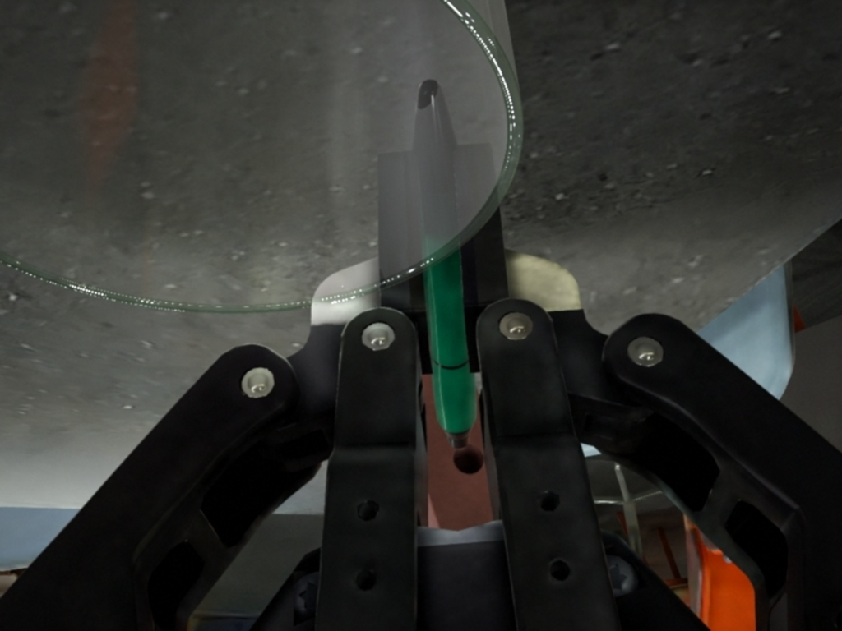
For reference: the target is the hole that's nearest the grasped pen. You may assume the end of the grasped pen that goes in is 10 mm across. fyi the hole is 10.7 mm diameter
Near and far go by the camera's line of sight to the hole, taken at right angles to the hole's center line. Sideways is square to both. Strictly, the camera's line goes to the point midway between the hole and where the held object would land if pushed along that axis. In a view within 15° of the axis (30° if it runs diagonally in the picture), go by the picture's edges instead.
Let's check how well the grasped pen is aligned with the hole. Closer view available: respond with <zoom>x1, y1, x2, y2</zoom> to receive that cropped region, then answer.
<zoom>390, 370, 540, 520</zoom>
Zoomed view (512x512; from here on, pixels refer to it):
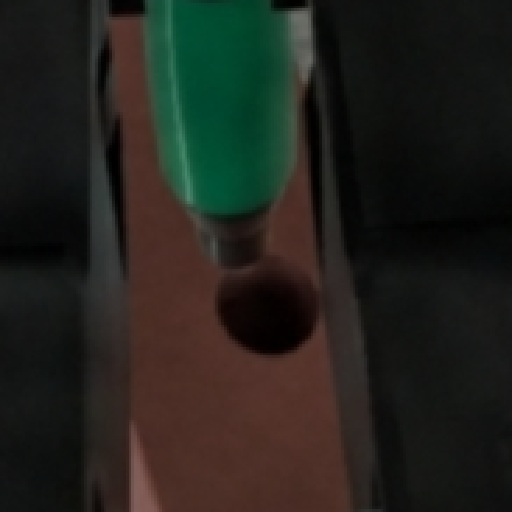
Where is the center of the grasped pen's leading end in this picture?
(234, 240)
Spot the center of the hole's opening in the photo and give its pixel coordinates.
(268, 303)
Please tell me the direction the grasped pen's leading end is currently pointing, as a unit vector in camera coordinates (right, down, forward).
[0.07, 0.55, 0.83]
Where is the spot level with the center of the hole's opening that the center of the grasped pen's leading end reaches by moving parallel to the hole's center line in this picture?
(181, 352)
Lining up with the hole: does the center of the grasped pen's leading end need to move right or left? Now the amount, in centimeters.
0.56 cm right
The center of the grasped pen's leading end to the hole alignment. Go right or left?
right
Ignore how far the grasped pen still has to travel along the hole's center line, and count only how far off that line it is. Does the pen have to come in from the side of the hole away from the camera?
No
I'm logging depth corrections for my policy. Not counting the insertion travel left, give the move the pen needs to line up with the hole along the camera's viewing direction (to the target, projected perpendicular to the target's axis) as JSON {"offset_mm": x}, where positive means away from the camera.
{"offset_mm": 8.9}
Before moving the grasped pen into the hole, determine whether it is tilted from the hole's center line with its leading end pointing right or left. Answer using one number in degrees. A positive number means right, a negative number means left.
+12
